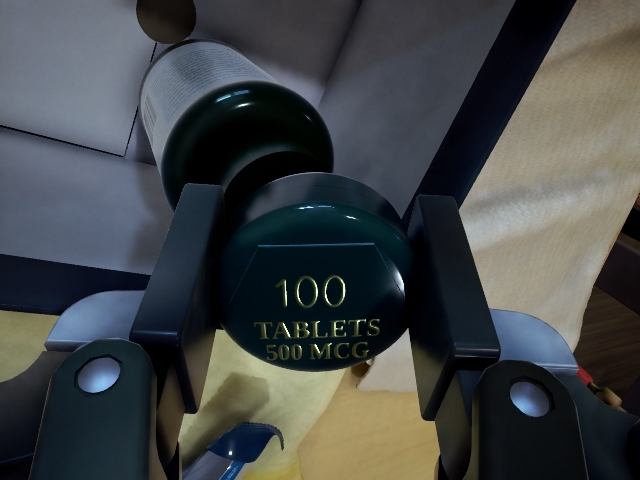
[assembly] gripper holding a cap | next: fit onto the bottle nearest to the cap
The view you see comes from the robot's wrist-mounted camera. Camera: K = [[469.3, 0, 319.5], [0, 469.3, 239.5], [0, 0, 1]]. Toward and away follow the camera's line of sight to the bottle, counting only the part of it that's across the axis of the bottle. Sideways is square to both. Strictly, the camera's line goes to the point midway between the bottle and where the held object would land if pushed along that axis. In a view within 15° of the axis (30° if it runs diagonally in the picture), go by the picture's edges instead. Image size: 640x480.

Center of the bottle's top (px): (281, 210)
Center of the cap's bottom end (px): (315, 255)
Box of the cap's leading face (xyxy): [222, 170, 407, 324]
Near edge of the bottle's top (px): (247, 164)
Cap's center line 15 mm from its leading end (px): (317, 301)
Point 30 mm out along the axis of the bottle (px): (330, 278)
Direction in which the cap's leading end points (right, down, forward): [-0.03, -0.53, 0.85]
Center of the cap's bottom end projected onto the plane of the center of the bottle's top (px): (283, 211)
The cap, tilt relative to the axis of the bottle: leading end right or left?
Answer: Right
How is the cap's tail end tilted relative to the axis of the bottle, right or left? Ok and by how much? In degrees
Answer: Left, 18 degrees
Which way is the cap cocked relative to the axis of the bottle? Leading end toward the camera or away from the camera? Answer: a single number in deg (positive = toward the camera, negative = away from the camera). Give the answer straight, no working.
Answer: -10
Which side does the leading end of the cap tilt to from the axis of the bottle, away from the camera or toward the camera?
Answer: Away
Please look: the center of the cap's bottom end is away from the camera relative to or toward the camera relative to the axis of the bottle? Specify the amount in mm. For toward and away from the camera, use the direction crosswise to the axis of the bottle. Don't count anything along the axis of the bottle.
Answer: Away, 0.6 mm
